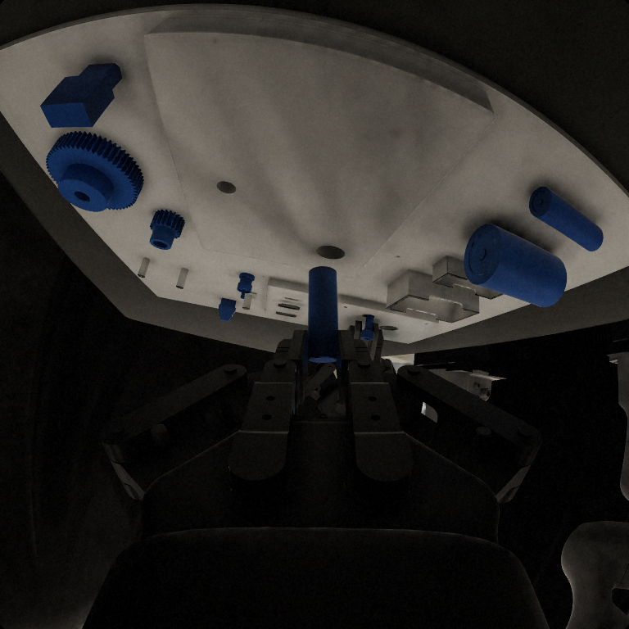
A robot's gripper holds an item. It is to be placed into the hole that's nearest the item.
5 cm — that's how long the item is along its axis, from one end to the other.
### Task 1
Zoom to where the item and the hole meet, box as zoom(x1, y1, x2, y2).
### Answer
zoom(250, 230, 410, 390)
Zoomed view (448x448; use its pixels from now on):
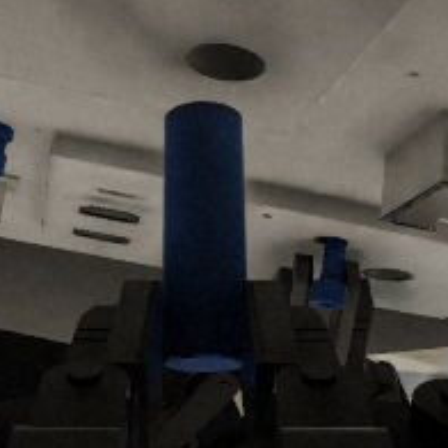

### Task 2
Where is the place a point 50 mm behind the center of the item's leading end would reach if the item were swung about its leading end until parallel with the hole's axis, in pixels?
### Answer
(166, 363)

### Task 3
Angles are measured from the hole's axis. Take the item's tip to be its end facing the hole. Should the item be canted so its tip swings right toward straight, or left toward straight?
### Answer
Right

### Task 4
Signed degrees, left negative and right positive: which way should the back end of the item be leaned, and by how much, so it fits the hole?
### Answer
-8°

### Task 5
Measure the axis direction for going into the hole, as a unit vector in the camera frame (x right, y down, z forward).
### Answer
[0.14, -0.96, 0.25]

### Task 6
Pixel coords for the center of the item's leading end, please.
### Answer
(203, 117)

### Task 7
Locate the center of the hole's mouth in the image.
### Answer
(225, 63)

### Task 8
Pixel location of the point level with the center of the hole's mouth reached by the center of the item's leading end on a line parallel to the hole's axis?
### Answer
(211, 62)

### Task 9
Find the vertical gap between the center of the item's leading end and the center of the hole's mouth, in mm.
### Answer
12.8 mm

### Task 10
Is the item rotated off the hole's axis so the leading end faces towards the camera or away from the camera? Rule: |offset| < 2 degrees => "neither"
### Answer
away

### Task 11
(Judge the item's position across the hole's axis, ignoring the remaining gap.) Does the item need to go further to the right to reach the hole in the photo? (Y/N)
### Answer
Y

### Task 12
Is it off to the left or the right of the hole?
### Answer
left

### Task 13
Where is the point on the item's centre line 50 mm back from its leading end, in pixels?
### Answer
(204, 363)

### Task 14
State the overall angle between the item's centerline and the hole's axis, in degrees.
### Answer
9 degrees
